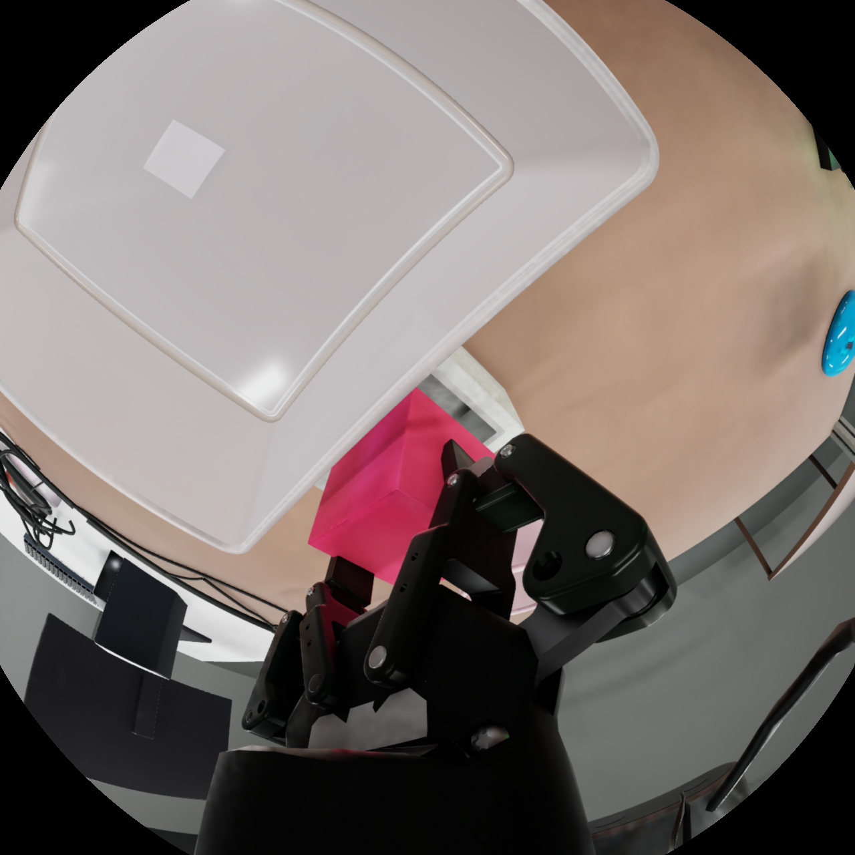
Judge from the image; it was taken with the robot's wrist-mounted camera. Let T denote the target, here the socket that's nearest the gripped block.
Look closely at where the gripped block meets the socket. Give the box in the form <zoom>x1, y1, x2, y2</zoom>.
<zoom>270, 260, 640, 630</zoom>
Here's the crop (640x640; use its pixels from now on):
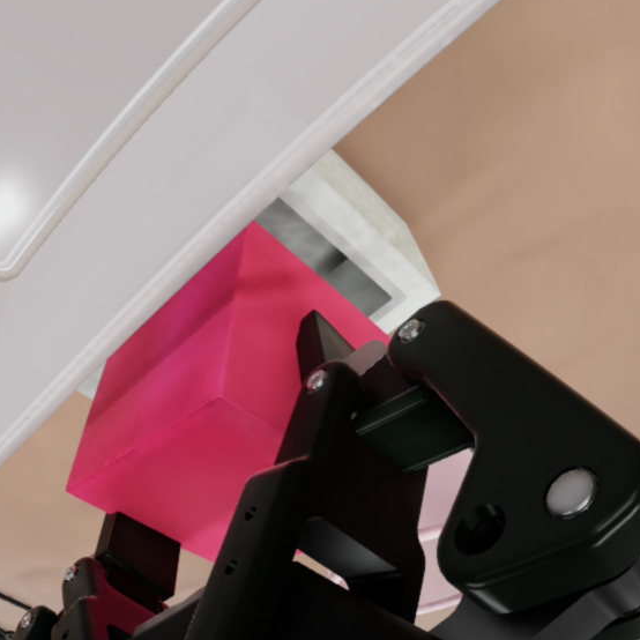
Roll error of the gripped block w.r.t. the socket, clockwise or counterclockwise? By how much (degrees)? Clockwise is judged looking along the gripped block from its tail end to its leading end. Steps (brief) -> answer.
Across its leading end, its midline runs from [175, 274] to [318, 380]
Matched to the socket, that would run from [176, 273] to [317, 380]
So it's rolled about 1° counterclockwise
Answer: Counterclockwise, 1°
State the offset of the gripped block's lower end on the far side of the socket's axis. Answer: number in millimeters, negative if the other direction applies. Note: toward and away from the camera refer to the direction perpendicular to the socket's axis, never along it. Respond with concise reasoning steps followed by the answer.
Leading end at [251, 331], socket at [253, 304]
Gap along the axis ≈ 6.8 mm
Pushed straight in, it lands at [250, 317]
Its miss has a component of 12.6 px away from the camera
Scale that way ≈ 2.41 px/mm
Offset = 12.6 / 2.41 = 5.2 mm
Answer: 5.2
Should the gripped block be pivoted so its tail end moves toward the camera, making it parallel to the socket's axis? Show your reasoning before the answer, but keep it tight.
Leading end at [251, 331]
50 mm back along its center line: [236, 467]
If it were straight, that would be at [263, 463]
The difference has a component of 3.2 px away from the camera
At about 2.23 px/mm, that's 3.2 / 2.23 = 1.4 mm
Its tail end leans asin(1.4 / 50) = 2° that way, so its leading end points toward the camera
Answer: Yes
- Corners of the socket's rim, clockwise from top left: [110, 310], [252, 173], [393, 298], [254, 400]
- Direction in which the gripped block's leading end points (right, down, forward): [0.05, -0.64, 0.76]
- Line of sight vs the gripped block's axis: 44°
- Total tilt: 8°
